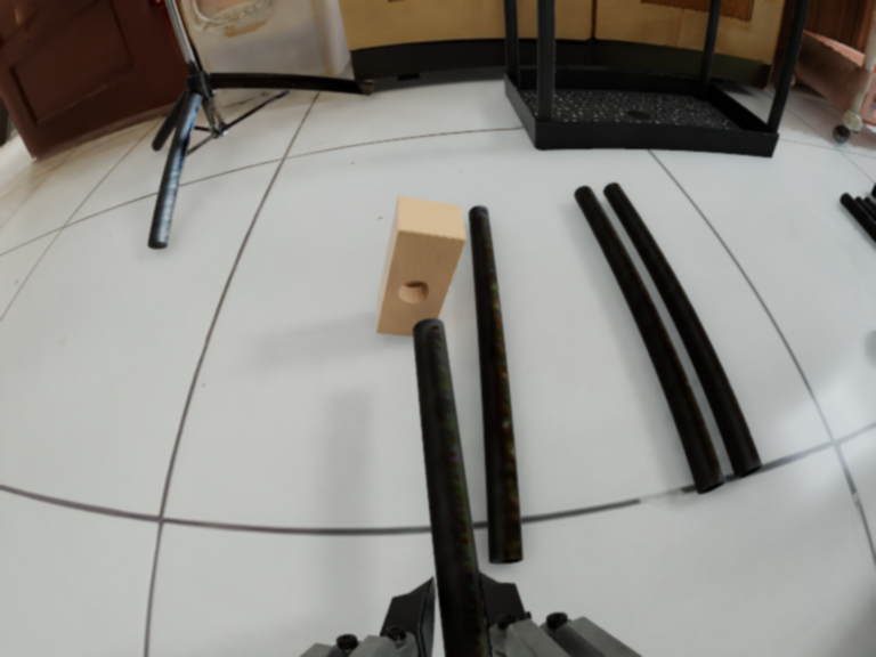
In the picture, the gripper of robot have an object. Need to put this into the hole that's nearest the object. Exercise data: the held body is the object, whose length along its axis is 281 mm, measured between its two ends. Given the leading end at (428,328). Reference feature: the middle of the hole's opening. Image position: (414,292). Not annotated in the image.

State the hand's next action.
Shift the object 7.2 mm to the left and 2.0 mm toward the viewer. Then slide it straight in.
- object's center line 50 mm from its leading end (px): (437,404)
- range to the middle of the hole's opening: 25.7 cm
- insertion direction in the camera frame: [-0.07, -0.76, 0.64]
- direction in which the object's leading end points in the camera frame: [-0.10, -0.75, 0.66]
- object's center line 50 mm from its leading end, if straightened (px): (435,406)
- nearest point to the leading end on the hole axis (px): (415,327)
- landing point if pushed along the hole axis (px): (426,293)
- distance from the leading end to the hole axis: 7.5 mm
